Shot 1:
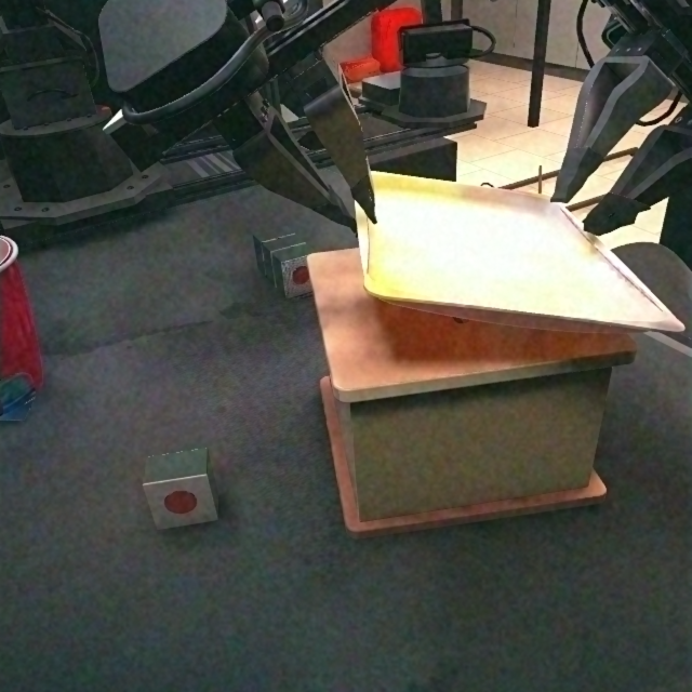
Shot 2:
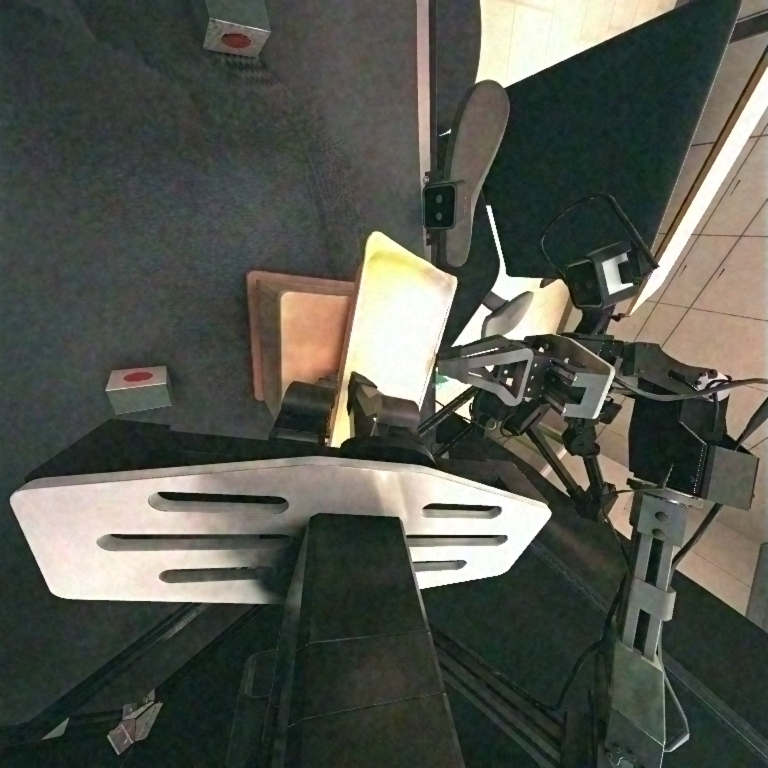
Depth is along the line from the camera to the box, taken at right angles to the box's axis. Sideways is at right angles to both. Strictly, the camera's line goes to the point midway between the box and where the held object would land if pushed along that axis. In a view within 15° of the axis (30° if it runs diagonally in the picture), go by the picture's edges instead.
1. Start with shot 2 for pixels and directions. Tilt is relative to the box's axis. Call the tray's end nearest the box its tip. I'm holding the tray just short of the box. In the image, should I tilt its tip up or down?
Up
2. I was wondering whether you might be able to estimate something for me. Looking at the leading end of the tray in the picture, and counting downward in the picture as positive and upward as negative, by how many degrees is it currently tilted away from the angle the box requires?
+9.7°
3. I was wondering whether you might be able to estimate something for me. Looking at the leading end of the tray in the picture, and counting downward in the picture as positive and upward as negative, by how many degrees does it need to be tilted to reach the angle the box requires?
-9.7°
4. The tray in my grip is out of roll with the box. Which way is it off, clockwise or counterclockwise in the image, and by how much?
Clockwise, by 7.2°.
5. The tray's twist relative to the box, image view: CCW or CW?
CW
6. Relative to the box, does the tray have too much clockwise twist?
Yes.
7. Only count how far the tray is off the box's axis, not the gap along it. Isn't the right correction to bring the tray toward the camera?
Yes
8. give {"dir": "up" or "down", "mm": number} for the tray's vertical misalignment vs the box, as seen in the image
{"dir": "up", "mm": 18.1}
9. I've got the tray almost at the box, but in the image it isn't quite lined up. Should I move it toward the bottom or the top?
bottom
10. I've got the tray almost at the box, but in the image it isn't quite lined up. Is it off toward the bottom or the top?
top
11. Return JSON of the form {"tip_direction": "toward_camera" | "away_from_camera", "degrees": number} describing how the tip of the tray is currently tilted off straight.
{"tip_direction": "toward_camera", "degrees": 8.1}
